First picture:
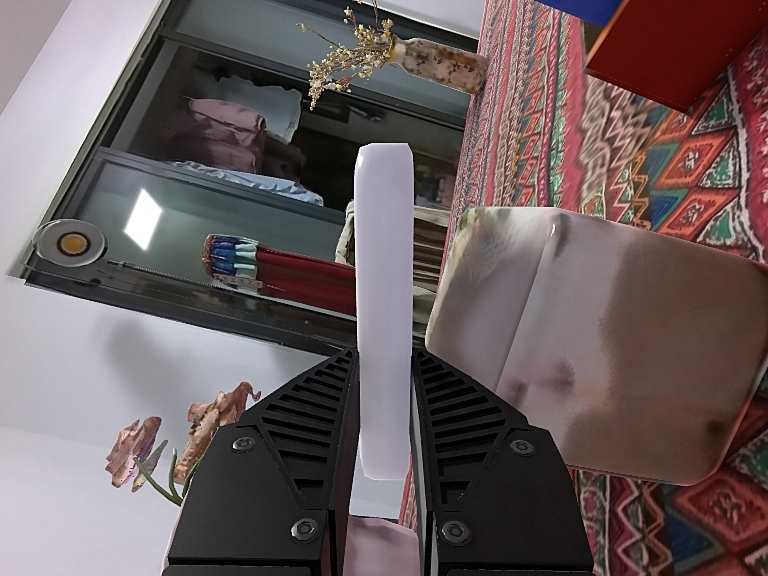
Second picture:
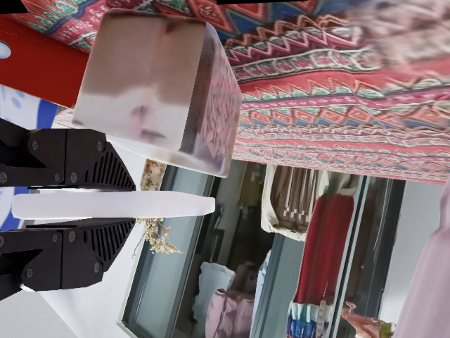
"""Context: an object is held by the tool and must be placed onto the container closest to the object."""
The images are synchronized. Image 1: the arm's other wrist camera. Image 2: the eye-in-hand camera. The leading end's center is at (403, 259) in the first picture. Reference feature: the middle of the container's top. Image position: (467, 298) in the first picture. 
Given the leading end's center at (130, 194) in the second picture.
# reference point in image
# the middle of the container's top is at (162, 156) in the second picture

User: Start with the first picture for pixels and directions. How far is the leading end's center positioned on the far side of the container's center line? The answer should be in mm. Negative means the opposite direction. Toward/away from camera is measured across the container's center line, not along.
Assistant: -17.2

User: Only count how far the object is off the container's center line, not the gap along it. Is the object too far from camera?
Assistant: No

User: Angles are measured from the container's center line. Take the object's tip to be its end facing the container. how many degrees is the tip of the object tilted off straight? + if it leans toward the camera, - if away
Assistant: +5°

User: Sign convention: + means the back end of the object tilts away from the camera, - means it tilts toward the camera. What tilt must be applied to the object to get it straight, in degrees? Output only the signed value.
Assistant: -5

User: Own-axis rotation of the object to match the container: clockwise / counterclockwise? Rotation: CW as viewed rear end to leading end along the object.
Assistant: counterclockwise

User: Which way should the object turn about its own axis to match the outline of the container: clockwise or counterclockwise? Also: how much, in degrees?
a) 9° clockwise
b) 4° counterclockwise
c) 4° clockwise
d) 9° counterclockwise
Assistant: b

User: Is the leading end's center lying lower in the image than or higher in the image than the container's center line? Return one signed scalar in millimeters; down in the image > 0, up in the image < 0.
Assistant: -11.4

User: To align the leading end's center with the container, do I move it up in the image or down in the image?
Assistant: down

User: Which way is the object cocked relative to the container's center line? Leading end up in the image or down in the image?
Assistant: up

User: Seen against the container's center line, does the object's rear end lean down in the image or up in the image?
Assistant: down
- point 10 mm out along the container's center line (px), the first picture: (450, 294)
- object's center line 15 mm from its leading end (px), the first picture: (373, 259)
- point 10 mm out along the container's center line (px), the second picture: (160, 166)
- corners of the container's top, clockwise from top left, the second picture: (63, 123), (185, 150), (229, 179), (150, 160)
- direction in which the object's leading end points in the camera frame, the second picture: [-0.02, -0.99, 0.11]
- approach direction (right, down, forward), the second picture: [0.25, -0.96, 0.10]
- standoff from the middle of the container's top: 41.7 mm
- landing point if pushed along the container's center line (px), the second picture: (143, 150)
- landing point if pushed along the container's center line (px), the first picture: (483, 280)
